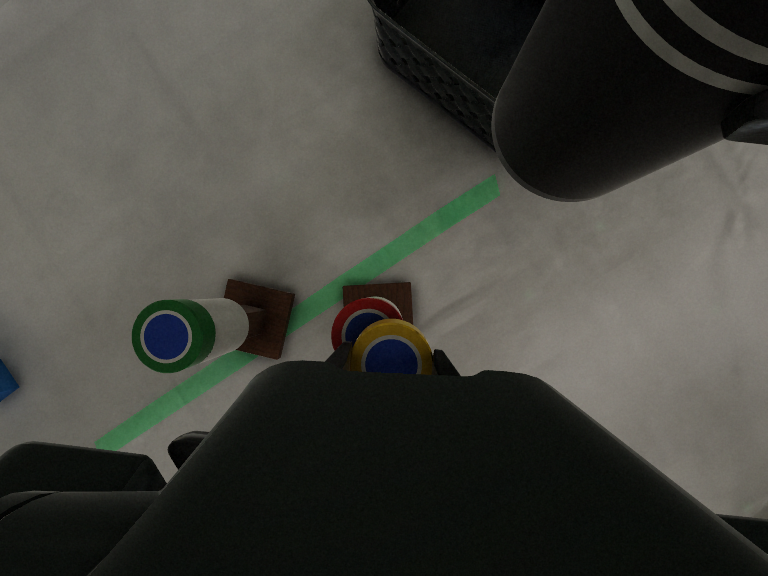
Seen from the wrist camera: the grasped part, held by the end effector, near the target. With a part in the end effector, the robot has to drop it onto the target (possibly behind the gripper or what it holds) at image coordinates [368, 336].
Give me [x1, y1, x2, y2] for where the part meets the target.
[290, 240, 530, 480]
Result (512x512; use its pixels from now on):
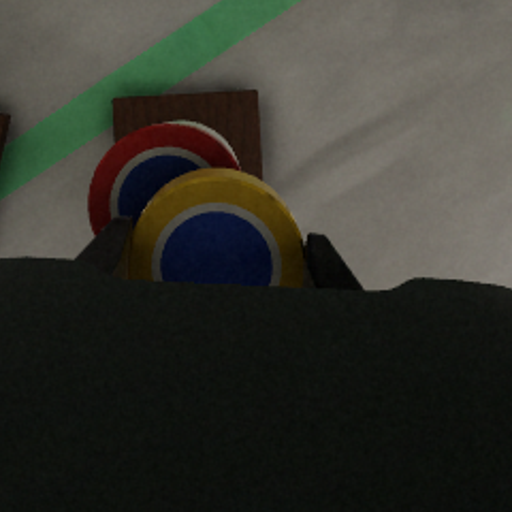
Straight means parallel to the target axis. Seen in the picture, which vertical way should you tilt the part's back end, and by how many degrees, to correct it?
Up, 4°
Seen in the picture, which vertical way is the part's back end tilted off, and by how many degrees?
Down, 4°
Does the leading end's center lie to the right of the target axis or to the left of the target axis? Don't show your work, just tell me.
right
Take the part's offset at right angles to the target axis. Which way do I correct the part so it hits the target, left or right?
left
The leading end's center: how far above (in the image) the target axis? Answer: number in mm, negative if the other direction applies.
-10
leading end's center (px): (216, 249)
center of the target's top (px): (167, 204)
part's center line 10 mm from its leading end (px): (216, 262)
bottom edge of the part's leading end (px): (216, 330)
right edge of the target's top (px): (249, 205)
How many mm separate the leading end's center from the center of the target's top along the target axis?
Hard to tell when looking along the axis: probably 0 to 11 mm. A look from the side would help.
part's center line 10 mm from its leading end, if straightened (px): (216, 259)
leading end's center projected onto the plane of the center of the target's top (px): (216, 246)
